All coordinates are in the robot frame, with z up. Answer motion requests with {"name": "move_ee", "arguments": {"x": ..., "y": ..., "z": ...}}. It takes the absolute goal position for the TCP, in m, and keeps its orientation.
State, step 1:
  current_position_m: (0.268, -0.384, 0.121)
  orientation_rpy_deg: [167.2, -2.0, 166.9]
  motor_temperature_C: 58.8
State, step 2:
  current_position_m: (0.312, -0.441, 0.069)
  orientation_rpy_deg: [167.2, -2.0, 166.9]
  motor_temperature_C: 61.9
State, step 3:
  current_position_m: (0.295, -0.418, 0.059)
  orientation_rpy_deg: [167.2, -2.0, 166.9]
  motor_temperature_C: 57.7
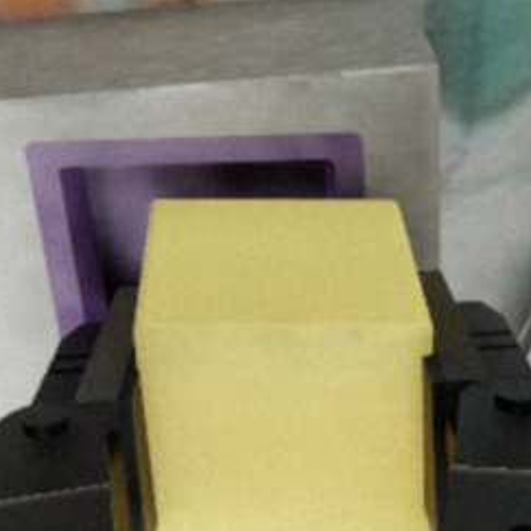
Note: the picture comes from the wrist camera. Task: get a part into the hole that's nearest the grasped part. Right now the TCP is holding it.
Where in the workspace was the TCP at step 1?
(0.268, -0.384, 0.121)
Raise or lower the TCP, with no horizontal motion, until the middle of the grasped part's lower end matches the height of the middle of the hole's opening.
{"name": "move_ee", "arguments": {"x": 0.295, "y": -0.418, "z": 0.056}}
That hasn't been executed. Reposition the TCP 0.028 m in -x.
{"name": "move_ee", "arguments": {"x": 0.267, "y": -0.418, "z": 0.059}}
